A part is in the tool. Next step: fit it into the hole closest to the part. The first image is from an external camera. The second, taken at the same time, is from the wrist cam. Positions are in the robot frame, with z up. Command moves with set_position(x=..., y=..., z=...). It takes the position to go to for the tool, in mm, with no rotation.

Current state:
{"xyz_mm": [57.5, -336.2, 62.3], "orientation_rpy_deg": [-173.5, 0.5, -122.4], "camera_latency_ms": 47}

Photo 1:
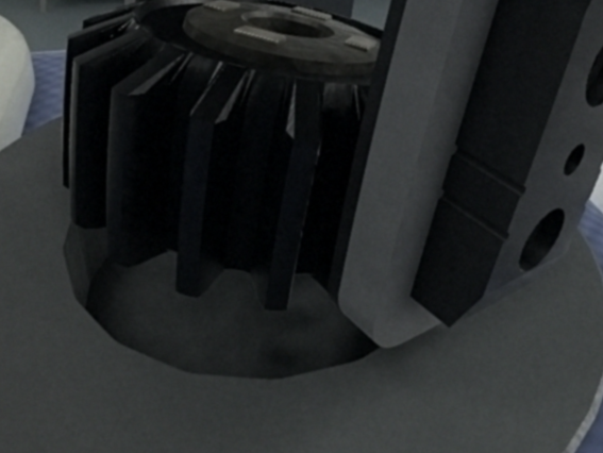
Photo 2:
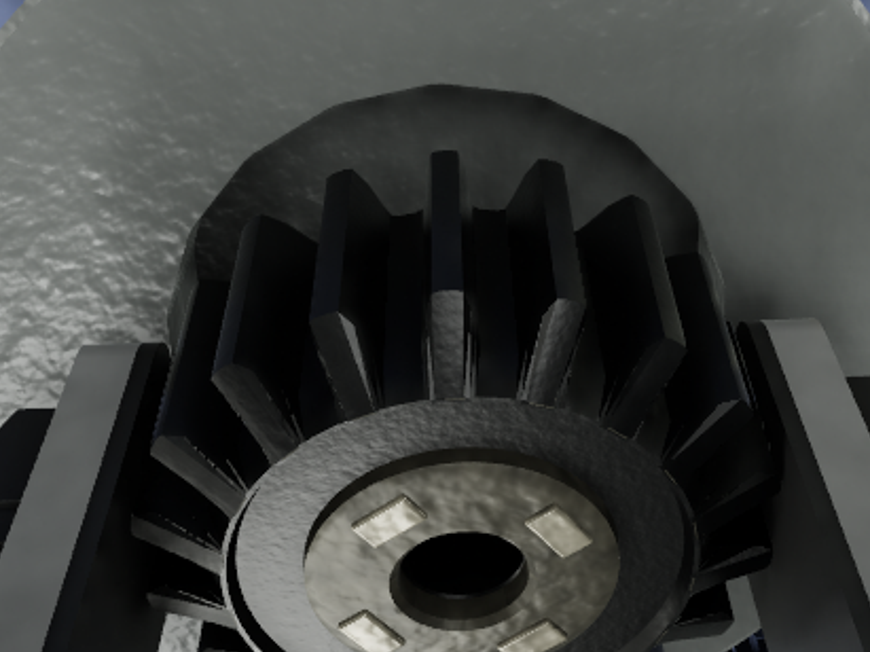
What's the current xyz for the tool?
[57.5, -336.2, 62.3]
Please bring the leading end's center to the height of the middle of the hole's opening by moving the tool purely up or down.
set_position(x=57.5, y=-336.2, z=57.0)
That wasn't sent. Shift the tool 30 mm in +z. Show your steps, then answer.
Now at [57.5, -336.2, 62.3]
Move by [0.0, 0.0, 30.0]
x: 57.5 + 0.0 = 57.5
y: -336.2 + 0.0 = -336.2
z: 62.3 + 30.0 = 92.3
So: set_position(x=57.5, y=-336.2, z=92.3)
